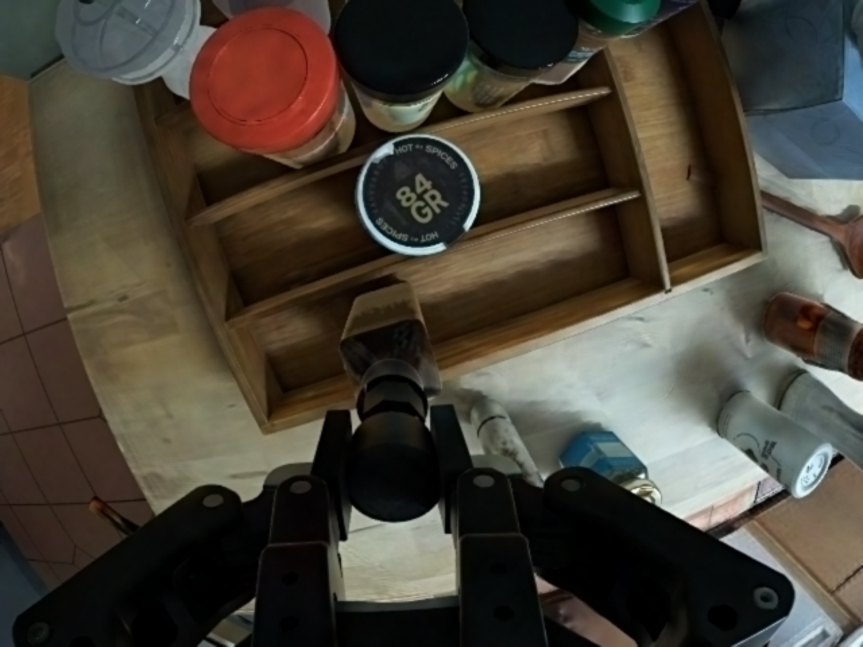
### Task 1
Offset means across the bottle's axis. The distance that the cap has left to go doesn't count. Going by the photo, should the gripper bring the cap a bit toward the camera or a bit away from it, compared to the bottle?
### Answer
A bit toward the camera, 1.6 mm.
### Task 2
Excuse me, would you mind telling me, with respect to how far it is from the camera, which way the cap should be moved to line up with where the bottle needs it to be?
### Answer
Nearer the camera
